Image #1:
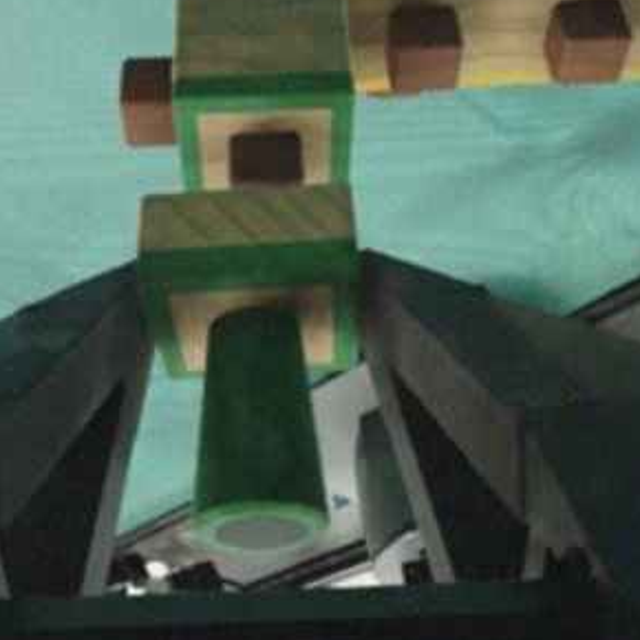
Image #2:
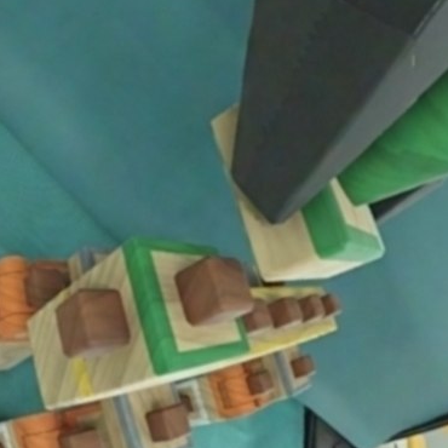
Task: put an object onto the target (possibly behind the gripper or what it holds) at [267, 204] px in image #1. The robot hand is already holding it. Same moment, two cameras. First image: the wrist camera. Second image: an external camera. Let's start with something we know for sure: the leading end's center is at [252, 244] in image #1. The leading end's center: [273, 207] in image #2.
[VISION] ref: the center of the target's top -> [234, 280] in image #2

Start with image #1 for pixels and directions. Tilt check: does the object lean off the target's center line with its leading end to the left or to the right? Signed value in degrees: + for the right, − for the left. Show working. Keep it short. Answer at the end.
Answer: Leading end at [252, 244]
30 mm back along its center line: [257, 416]
If it were straight, that would be at [256, 410]
The difference has a component of 0.3 px to the right
At about 7.02 px/mm, that's 0.3 / 7.02 = 0.0 mm
Its back end leans asin(0.0 / 30) = 0° that way
Answer: 0

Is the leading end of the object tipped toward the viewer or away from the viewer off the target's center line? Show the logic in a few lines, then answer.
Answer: If it were straight, the object would be seen about 52° from end-on
It's seen about 56° from end-on
Its back end leans 56 - 52 = 4° away from the viewer, so its leading end points toward the viewer
Answer: toward

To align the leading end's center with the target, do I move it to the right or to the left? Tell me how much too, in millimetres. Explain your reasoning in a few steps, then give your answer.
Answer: Leading end at [252, 244], target at [267, 204]
Gap along the axis ≈ 16.1 mm
Pushed straight on, it lands at [249, 169]
Its miss has a component of 16.3 px to the left
Scale that way ≈ 5.81 px/mm
Offset = 16.3 / 5.81 = 2.8 mm
Answer: right, 2.8 mm

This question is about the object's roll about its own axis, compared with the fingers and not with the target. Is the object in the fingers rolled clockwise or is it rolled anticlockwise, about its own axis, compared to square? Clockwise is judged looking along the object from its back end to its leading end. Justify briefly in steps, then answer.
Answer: Across its leading end, its midline runs from [153, 250] to [351, 238]
Square in the fingers, that would run from [153, 248] to [351, 240]
So it's rolled about 2° anticlockwise
Answer: anticlockwise

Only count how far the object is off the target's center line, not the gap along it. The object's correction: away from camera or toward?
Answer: Away from the camera.

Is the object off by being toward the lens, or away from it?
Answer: Toward the lens, 9.3 mm.

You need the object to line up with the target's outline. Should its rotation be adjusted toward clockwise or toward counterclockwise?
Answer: It should be adjusted toward clockwise.

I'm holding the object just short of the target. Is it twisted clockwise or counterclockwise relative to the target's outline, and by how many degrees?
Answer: Counterclockwise, 2 degrees.

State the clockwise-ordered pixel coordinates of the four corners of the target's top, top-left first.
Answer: [229, 182], [303, 178], [303, 226], [233, 229]

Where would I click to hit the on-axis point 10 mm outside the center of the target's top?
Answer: [269, 249]

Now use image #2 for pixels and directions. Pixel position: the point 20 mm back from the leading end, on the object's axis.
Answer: [360, 164]

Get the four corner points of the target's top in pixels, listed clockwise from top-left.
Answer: [208, 253], [241, 256], [258, 306], [227, 309]

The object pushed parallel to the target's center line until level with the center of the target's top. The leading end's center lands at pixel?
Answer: [214, 242]

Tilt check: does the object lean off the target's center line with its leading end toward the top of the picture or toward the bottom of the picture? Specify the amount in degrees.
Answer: up, 4 deg

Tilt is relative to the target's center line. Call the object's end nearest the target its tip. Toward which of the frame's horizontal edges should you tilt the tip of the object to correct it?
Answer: Toward the bottom edge
